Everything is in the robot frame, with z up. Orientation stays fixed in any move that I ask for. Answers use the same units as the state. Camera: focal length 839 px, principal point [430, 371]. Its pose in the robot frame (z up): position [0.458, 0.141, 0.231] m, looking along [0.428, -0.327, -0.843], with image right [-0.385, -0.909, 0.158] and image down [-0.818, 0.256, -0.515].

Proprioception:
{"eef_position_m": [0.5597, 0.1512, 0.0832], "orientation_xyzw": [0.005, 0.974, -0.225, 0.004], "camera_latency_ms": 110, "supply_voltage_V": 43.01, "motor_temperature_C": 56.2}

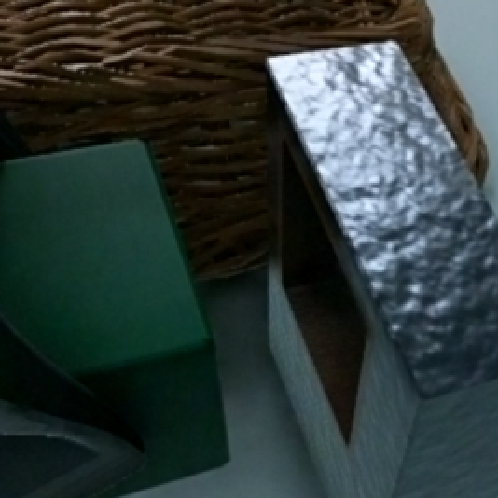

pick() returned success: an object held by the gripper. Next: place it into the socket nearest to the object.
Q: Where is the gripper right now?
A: [0.5597, 0.1512, 0.0832]

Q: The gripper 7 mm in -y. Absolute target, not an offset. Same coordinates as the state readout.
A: [0.5597, 0.1442, 0.0832]

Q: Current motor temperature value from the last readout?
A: 56.2 C
